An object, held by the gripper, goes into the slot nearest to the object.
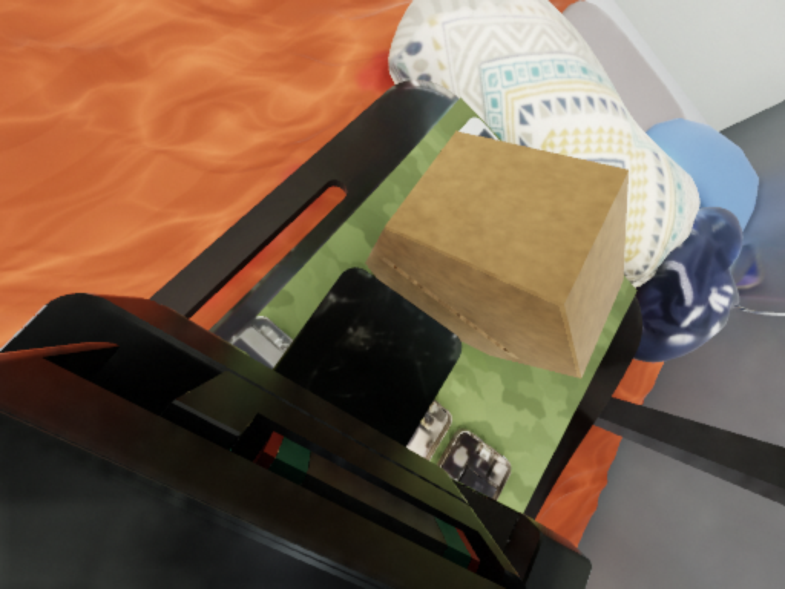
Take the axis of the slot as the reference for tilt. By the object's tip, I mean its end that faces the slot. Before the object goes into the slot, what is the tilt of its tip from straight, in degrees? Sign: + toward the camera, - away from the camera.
+4°
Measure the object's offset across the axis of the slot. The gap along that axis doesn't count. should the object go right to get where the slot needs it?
yes
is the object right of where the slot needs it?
no
